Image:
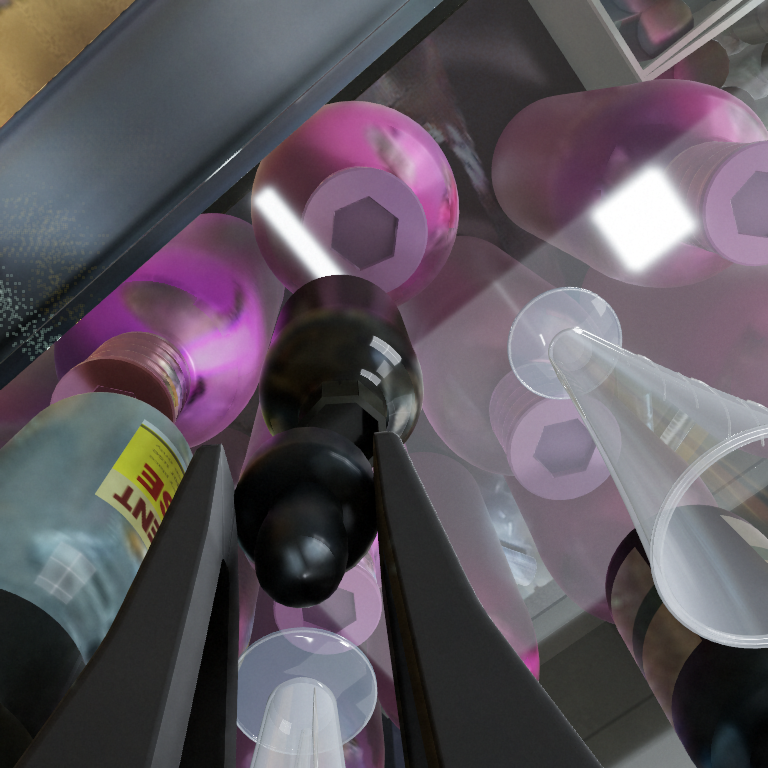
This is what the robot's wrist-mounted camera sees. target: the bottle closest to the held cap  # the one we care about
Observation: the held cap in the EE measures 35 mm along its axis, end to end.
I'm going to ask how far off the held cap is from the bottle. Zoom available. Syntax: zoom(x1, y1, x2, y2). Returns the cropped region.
zoom(90, 290, 500, 700)
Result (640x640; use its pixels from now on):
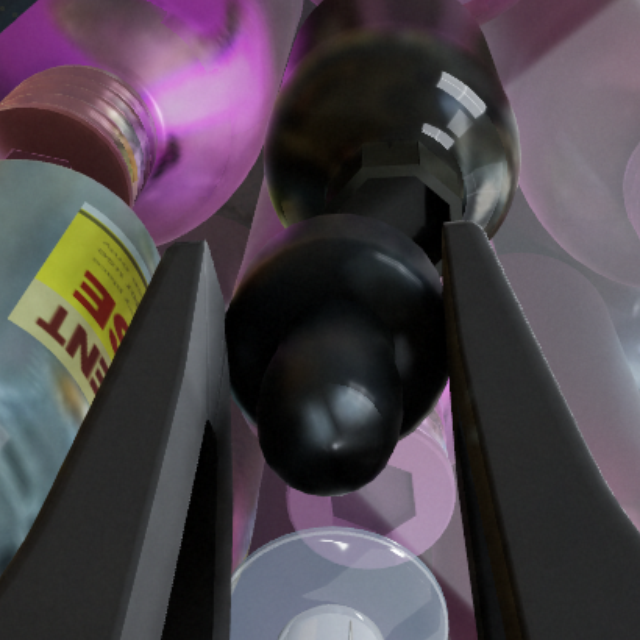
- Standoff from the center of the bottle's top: 18.3 mm
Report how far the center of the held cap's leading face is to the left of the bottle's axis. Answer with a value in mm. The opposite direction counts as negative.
+5.5
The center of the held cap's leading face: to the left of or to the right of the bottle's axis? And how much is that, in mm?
5.5 mm left
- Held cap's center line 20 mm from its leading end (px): (333, 381)
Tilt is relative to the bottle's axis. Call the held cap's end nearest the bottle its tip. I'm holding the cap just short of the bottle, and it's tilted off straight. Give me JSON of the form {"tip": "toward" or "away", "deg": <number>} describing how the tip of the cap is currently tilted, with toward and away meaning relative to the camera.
{"tip": "away", "deg": 9}
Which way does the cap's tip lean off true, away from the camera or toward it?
Away
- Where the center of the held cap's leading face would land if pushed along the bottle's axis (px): (346, 247)
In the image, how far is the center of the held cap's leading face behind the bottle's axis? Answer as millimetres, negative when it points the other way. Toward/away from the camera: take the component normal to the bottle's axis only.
+2.4
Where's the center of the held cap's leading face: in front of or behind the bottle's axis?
Behind
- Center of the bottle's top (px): (394, 229)
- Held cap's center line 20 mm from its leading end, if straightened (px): (334, 413)
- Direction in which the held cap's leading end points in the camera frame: [-0.06, -0.16, 0.99]
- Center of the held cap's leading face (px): (341, 315)
